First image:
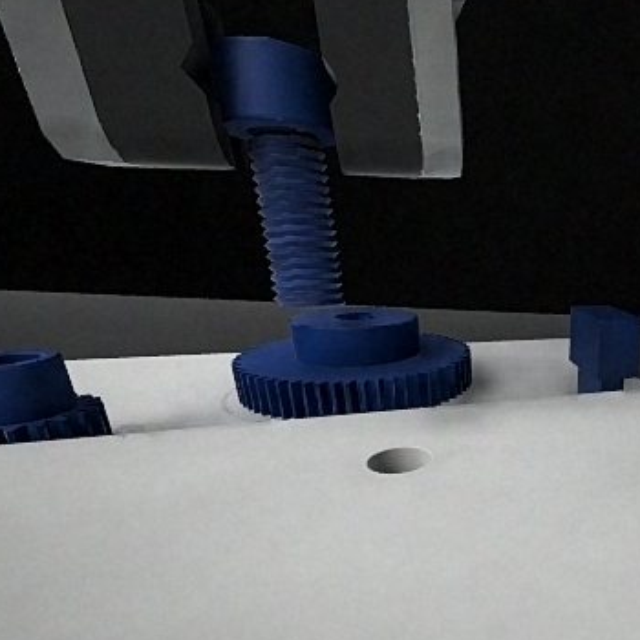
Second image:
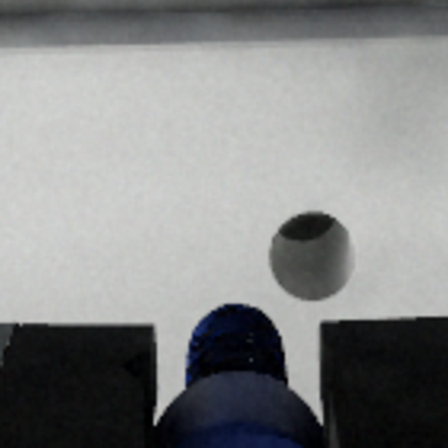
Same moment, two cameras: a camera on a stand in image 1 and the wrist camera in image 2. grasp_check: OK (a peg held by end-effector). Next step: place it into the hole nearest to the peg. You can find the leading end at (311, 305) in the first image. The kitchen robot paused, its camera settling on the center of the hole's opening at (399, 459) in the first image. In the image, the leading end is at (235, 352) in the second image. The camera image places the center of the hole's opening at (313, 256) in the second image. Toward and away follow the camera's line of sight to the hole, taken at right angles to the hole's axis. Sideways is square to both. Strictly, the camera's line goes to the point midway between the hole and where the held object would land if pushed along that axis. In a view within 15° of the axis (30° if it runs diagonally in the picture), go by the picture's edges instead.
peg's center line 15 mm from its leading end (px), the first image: (292, 182)
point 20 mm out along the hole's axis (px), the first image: (385, 327)
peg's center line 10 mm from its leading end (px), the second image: (236, 404)
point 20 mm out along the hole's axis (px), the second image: (335, 358)
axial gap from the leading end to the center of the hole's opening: 22.8 mm
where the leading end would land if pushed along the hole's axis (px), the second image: (229, 237)
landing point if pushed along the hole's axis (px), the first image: (335, 460)
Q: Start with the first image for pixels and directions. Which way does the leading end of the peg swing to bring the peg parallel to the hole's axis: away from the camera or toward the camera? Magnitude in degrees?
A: away, 7°
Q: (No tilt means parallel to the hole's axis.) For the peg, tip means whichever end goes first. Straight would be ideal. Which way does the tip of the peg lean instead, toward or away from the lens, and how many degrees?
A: Toward the lens, 7°
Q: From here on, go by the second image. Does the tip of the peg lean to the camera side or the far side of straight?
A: It leans to the far side, by 7°.
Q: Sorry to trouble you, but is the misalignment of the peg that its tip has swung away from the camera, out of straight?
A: Yes
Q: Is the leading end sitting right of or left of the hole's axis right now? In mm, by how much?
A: left, 8.5 mm
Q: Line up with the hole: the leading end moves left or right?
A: right
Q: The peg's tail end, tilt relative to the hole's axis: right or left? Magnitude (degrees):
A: 0°
